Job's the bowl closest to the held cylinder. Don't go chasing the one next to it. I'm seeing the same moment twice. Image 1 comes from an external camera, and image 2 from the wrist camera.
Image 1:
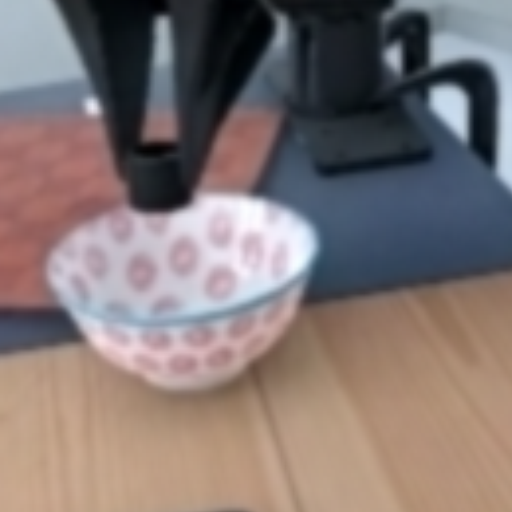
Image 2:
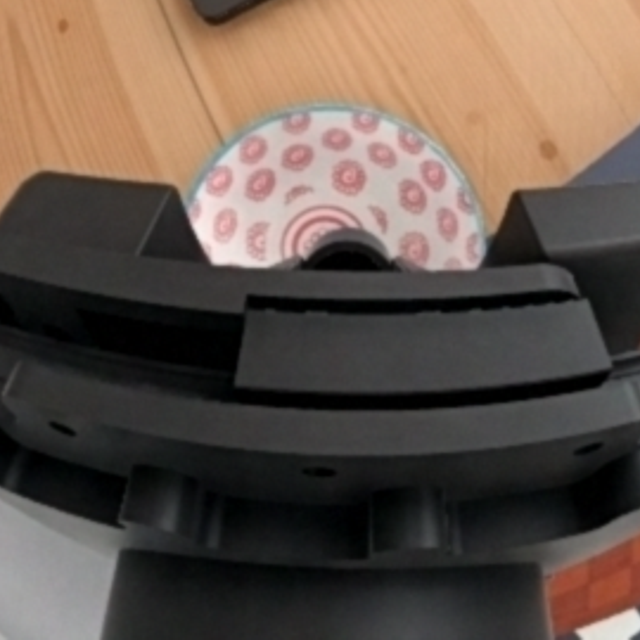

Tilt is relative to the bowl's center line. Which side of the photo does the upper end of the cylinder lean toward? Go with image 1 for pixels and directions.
The right.
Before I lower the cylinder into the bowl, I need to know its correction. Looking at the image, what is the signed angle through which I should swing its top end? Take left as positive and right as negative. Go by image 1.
4°
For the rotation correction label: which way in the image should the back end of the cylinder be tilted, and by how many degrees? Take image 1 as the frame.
Left, 4°
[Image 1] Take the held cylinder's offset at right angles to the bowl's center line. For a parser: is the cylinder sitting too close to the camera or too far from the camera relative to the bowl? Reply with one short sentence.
It is too far from the camera.
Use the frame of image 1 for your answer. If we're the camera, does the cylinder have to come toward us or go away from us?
toward us
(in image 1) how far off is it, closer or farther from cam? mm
farther, 3.5 mm
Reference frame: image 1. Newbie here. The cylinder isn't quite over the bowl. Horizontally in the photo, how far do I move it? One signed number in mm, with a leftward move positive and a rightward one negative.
-6.5 mm
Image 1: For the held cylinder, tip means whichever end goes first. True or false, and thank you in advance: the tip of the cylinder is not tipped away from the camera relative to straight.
True
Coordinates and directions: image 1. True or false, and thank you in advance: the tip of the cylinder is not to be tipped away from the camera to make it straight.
False
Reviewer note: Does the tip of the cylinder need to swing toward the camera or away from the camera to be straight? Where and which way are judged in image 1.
The tip needs to swing 6° away from the camera.
